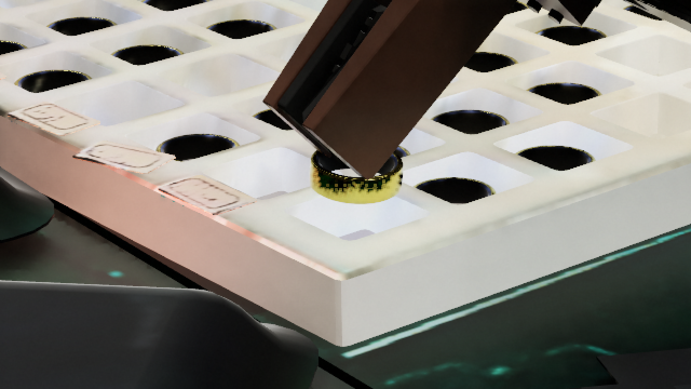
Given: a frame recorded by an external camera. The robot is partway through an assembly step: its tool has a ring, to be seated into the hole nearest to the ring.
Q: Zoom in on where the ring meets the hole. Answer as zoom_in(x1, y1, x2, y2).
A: zoom_in(230, 110, 460, 340)
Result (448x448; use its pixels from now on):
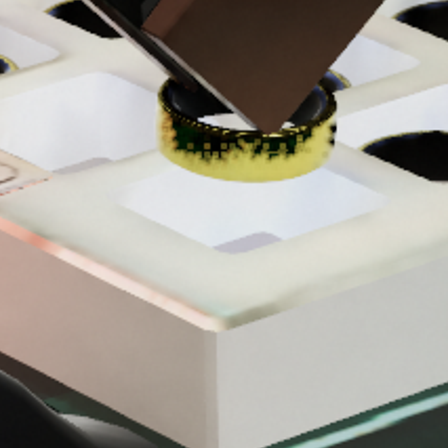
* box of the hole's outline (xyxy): [100, 143, 395, 255]
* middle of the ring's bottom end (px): (244, 147)
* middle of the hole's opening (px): (247, 198)
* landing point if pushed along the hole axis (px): (245, 197)
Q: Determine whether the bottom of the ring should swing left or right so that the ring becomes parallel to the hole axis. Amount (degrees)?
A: right, 4 degrees
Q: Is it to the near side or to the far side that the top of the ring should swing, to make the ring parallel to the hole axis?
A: far side
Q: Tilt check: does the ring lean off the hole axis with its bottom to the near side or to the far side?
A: far side
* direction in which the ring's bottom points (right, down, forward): [-0.05, 0.91, 0.42]
